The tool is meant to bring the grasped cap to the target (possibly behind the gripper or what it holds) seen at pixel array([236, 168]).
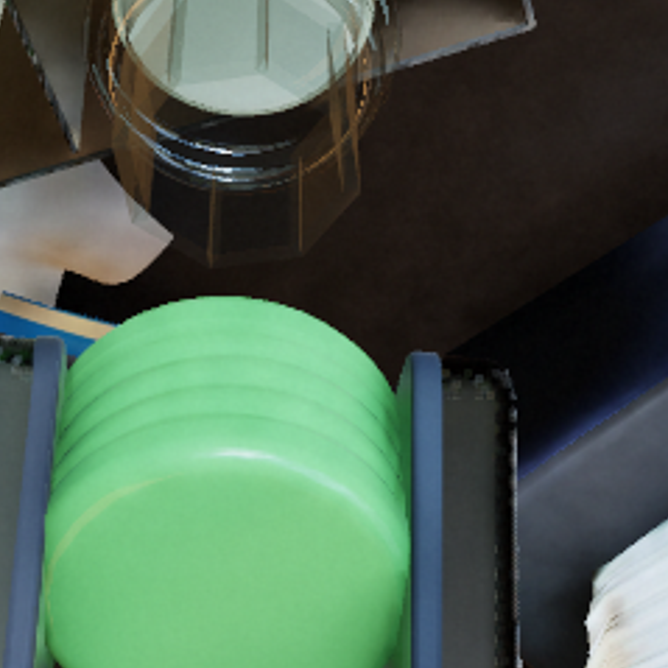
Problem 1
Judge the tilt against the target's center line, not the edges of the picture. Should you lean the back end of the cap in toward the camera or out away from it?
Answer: away

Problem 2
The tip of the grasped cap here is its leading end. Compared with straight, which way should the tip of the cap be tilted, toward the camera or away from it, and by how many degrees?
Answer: Toward the camera, 3°

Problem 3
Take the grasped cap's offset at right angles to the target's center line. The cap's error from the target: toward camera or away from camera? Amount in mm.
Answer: Away from camera, 5 mm.
